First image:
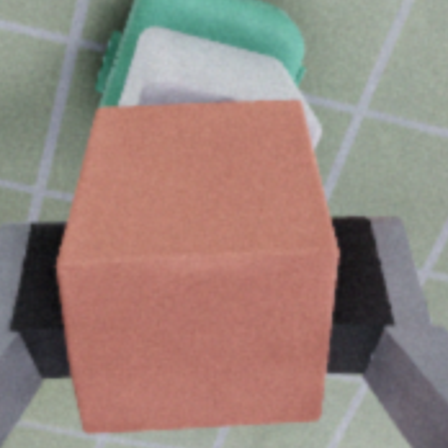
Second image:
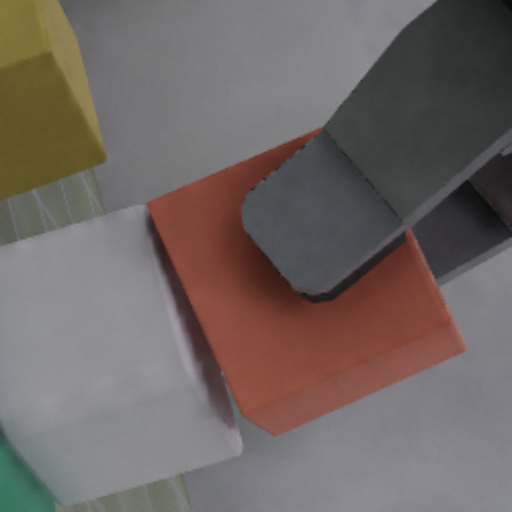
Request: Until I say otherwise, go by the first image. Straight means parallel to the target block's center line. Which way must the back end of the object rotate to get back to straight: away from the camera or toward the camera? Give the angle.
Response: Toward the camera, 5.4°
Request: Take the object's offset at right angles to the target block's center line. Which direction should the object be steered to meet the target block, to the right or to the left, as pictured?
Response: It should be steered to the right.
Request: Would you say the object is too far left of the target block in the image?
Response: Yes
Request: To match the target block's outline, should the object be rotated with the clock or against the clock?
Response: with
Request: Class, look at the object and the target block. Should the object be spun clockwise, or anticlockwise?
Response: clockwise
